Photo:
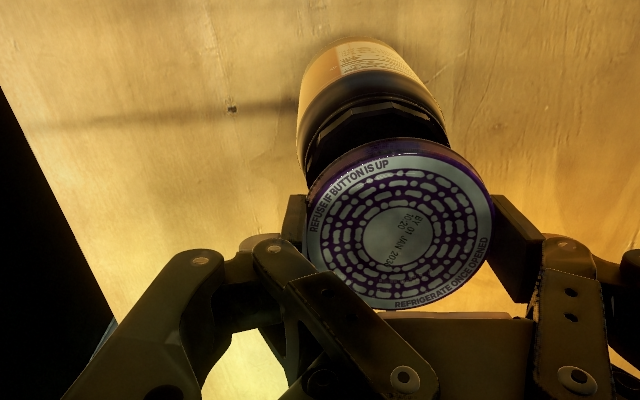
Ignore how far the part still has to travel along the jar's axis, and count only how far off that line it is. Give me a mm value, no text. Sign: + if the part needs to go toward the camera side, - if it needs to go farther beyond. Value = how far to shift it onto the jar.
4.9

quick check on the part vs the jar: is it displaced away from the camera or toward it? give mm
away from the camera, 4.9 mm

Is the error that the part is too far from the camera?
Yes
